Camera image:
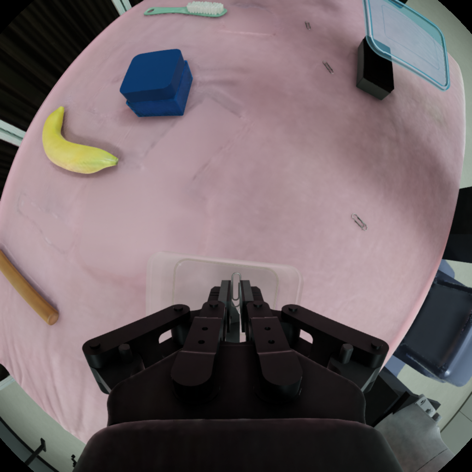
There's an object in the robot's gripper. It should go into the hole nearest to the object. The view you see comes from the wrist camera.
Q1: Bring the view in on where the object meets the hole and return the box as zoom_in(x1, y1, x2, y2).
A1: zoom_in(190, 250, 290, 350)
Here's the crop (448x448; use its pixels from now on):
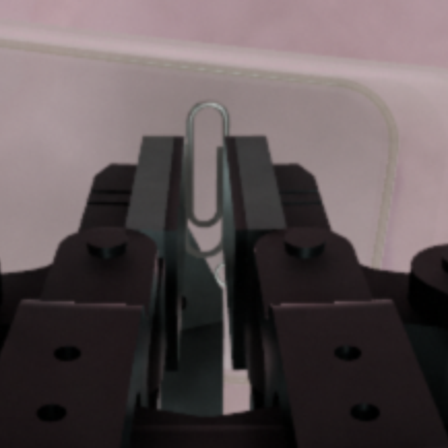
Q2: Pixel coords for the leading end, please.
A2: (204, 257)
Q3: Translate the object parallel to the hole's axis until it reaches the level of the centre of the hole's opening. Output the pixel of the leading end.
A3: (204, 302)
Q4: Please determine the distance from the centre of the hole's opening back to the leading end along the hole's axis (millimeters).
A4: 8 mm
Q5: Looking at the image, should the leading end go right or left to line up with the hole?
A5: Left
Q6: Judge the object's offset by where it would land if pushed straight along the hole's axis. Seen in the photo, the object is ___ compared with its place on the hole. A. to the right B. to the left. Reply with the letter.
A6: A
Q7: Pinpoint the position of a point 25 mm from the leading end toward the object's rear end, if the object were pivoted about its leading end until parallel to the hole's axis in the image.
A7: (205, 115)
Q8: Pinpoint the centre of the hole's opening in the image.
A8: (146, 302)
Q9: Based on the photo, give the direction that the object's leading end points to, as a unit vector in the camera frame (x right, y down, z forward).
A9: [0.00, 0.99, 0.15]
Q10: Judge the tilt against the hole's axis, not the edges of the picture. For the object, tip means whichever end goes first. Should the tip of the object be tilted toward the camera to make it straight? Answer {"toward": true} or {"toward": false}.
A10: {"toward": true}
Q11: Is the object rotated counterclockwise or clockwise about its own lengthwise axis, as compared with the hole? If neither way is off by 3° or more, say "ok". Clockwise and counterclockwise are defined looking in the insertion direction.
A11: Counterclockwise
